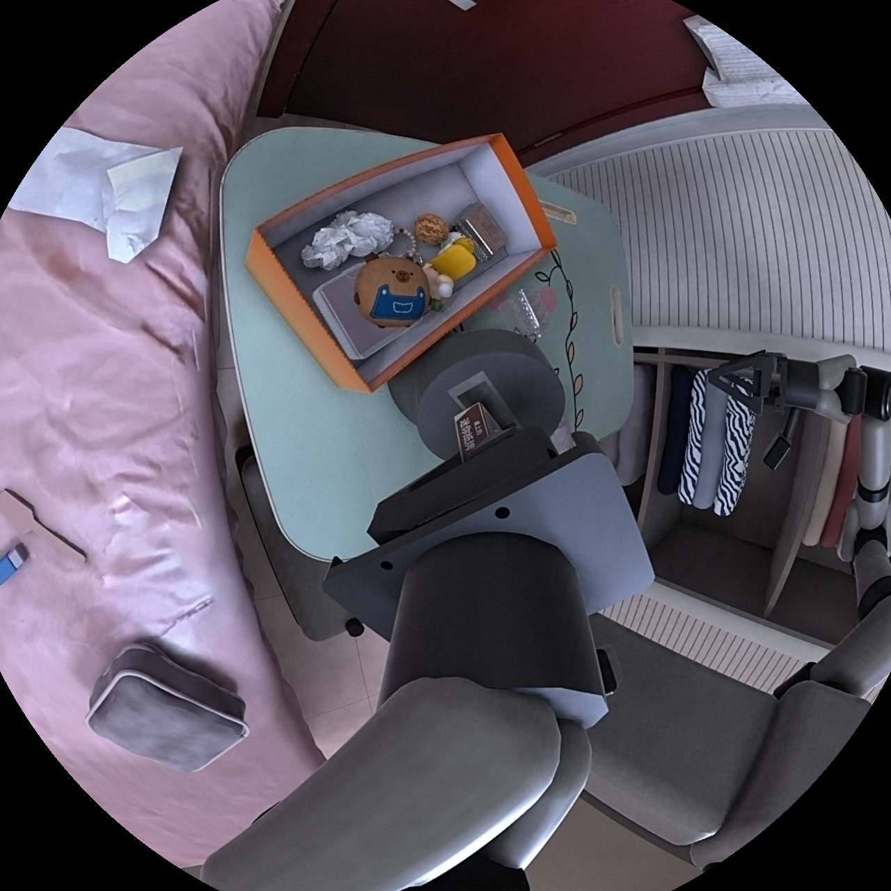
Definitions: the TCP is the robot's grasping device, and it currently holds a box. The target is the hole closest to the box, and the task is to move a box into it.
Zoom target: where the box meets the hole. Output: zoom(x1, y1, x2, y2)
zoom(420, 350, 560, 490)
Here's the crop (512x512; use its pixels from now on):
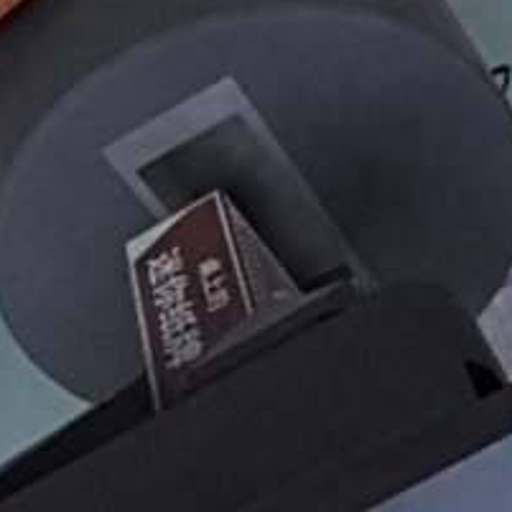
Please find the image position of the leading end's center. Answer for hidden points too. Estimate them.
(260, 323)
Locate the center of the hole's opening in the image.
(269, 249)
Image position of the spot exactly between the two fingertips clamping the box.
(233, 367)
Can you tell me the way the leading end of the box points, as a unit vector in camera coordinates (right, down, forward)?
[-0.10, -0.68, 0.72]
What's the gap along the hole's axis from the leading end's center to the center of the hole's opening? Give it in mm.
22.9 mm
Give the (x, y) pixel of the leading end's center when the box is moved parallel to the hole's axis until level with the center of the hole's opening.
(237, 240)
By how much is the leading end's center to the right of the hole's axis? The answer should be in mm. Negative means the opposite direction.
-5.4
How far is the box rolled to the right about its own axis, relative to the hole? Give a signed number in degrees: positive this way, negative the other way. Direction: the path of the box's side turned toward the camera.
-1
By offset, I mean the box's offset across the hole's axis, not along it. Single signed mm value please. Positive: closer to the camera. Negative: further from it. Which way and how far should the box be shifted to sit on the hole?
-4.5
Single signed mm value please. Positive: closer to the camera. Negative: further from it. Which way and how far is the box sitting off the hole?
4.5
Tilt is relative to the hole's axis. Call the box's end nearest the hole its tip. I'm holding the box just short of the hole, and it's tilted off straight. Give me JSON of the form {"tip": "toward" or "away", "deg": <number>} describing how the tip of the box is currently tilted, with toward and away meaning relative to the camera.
{"tip": "away", "deg": 2}
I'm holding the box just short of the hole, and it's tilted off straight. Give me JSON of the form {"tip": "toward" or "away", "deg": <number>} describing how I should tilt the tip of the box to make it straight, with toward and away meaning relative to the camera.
{"tip": "toward", "deg": 2}
